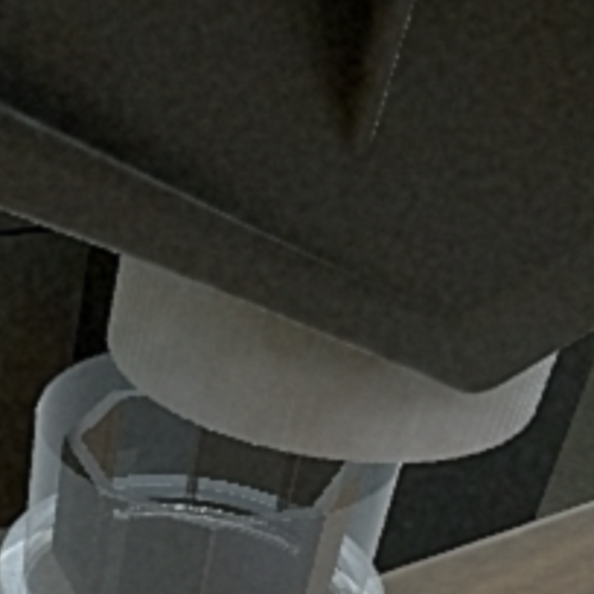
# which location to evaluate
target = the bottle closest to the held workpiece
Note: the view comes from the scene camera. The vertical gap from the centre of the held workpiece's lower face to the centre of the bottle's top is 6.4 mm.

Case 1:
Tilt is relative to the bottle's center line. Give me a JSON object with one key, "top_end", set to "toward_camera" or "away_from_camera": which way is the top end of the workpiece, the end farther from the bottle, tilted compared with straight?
{"top_end": "away_from_camera"}
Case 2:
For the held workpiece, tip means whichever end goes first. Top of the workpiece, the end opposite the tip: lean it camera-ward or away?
Camera-ward
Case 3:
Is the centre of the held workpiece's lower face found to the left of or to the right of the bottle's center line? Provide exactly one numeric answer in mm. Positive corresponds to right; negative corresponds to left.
7
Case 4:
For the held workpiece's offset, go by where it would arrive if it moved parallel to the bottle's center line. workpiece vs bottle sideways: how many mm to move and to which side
7 mm, left
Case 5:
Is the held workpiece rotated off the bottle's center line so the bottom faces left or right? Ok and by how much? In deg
left, 2°
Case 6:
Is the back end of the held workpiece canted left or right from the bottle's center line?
right
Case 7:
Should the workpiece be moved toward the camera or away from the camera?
toward the camera
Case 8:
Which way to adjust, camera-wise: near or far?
Near.
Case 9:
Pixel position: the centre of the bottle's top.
[211, 449]
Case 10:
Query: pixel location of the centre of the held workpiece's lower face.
[314, 361]
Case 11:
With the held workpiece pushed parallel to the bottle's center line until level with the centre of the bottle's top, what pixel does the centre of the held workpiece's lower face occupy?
[299, 423]
